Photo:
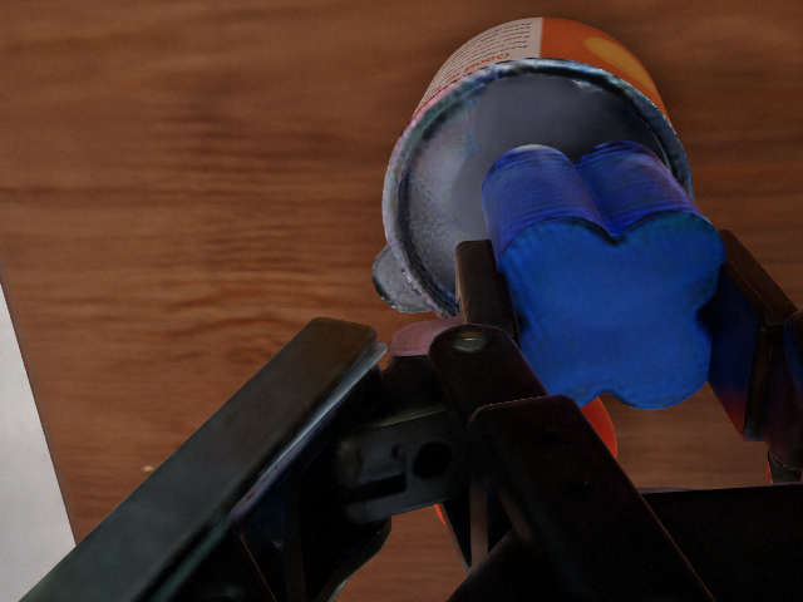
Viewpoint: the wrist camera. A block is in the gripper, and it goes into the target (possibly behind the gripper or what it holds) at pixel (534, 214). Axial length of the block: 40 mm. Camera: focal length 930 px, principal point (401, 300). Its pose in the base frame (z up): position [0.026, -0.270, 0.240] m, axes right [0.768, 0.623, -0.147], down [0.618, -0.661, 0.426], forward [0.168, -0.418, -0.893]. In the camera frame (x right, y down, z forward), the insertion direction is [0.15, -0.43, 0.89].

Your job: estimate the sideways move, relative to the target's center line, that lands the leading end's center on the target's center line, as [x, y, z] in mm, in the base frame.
[-6.7, -4.0, 0.0]
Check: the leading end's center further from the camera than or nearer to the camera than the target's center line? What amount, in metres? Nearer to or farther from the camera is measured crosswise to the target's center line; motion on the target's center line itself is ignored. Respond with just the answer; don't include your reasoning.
0.0016 m further
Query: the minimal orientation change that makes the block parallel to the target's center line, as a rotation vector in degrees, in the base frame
[5, -7, 0]
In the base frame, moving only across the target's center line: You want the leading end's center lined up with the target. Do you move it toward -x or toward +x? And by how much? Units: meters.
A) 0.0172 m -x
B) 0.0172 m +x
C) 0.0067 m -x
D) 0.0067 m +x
C
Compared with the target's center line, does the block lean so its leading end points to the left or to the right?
Left
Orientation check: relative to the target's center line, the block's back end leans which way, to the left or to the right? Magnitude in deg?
8° right
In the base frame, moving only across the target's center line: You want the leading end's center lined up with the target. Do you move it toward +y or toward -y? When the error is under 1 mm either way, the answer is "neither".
-y
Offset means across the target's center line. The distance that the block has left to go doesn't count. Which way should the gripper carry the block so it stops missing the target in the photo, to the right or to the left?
It should carry it to the left.
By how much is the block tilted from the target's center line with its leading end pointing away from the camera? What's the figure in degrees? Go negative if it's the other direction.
-1
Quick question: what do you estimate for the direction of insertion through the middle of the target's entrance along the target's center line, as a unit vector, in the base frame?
[0.00, 0.00, -1.00]
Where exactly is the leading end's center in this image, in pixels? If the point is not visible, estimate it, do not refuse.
(571, 229)
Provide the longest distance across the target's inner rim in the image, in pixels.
278
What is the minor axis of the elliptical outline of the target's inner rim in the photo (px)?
257
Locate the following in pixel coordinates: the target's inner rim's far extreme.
(534, 336)
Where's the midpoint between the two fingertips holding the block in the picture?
(588, 283)
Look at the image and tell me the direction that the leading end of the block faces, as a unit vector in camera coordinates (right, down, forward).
[0.01, -0.44, 0.90]
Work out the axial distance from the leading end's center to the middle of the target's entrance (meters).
0.0050
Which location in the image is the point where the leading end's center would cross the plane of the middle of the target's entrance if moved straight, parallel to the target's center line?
(571, 221)
